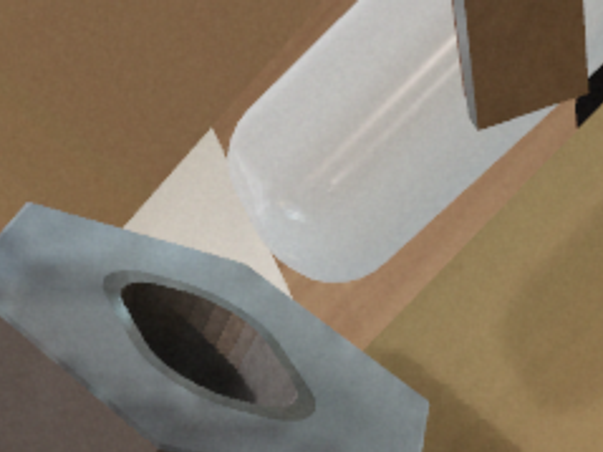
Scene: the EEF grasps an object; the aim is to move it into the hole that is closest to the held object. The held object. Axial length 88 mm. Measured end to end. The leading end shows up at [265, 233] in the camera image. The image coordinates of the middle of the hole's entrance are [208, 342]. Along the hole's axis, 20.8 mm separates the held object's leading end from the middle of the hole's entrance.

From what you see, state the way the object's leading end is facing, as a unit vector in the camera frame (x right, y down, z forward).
[-0.66, 0.64, 0.39]
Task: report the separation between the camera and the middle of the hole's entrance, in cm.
32.5 cm
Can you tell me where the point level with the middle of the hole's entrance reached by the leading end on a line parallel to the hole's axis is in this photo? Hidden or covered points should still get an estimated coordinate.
[208, 343]
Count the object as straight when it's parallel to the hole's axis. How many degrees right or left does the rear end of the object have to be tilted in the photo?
19° left.
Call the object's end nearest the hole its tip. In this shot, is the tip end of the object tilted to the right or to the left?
It's tilted to the left.
